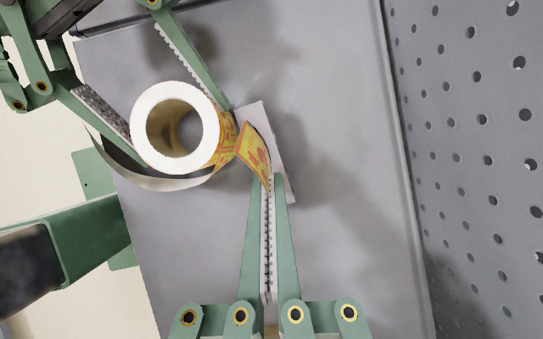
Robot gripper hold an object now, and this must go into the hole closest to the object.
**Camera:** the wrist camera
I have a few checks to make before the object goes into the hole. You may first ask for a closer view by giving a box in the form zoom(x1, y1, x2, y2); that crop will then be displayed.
zoom(190, 100, 310, 220)
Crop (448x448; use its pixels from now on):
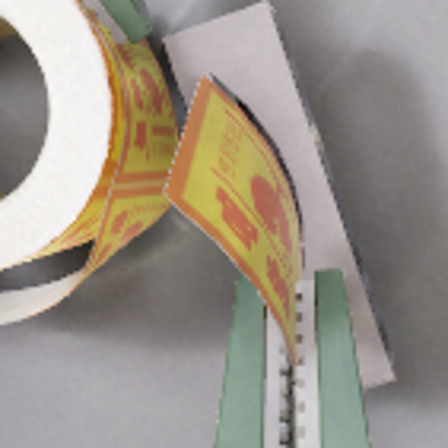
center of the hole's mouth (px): [273, 188]
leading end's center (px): [270, 188]
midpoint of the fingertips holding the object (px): [295, 327]
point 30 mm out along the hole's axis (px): [257, 195]
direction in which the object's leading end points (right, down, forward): [0.00, -0.49, 0.87]
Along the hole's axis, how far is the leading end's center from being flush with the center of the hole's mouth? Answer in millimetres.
Unclear from nearly end-on: about 2 to 22 mm. A side view would settle it.
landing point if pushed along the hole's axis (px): [275, 186]
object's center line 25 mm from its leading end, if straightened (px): [256, 194]
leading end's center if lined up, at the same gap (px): [267, 191]
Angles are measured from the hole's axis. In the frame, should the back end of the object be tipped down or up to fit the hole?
up
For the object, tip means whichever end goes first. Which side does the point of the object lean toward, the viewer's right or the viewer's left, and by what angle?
The viewer's left, 3°
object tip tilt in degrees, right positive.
-3
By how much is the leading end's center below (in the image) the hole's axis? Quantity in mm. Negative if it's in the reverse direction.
-0.5
